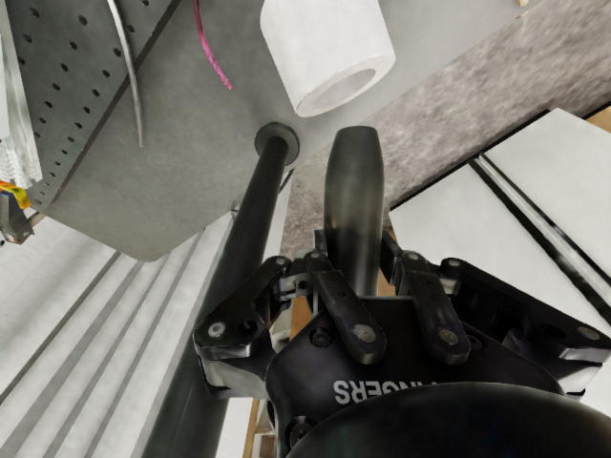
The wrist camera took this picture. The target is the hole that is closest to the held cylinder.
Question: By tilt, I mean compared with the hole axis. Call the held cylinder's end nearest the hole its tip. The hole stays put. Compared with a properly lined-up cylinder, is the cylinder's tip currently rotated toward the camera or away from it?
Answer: The tip is rotated 8° away from the camera.
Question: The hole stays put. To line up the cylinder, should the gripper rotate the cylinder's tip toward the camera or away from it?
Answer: Rotate the tip 8° toward the camera.
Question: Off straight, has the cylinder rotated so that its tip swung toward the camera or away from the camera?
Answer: Away from the camera
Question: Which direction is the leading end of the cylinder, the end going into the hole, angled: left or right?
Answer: right
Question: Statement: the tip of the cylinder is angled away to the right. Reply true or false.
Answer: true
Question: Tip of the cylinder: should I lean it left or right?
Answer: Left.
